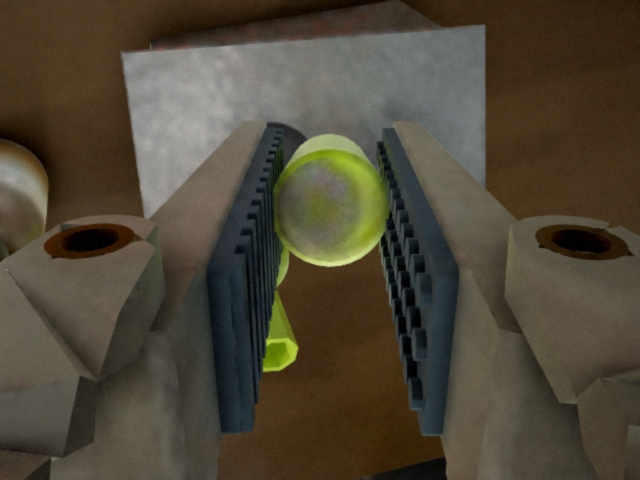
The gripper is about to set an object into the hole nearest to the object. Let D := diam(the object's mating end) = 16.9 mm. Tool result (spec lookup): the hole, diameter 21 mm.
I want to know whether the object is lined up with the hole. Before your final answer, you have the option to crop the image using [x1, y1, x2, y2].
[150, 0, 470, 320]
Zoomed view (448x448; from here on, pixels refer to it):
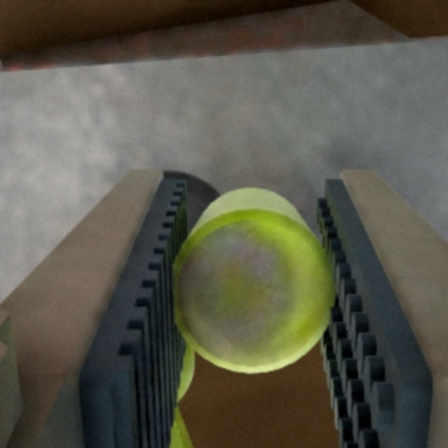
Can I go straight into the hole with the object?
No. Shift the object 12.8 mm to the left. Then slide it straight in.
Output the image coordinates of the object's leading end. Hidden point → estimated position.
(250, 245)
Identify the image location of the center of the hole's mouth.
(170, 237)
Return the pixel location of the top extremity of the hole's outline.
(169, 170)
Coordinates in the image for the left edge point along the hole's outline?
(104, 237)
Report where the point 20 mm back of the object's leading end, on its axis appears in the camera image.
(251, 267)
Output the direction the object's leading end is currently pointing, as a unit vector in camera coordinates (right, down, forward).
[0.01, -0.25, 0.97]
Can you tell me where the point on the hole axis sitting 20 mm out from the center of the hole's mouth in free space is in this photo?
(157, 255)
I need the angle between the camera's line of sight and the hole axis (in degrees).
8
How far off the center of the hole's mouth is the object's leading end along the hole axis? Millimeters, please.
Unclear when looking along the axis: about 3 to 17 mm. A side view would help.
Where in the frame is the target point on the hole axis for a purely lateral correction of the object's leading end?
(163, 247)
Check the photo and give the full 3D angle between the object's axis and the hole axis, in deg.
1
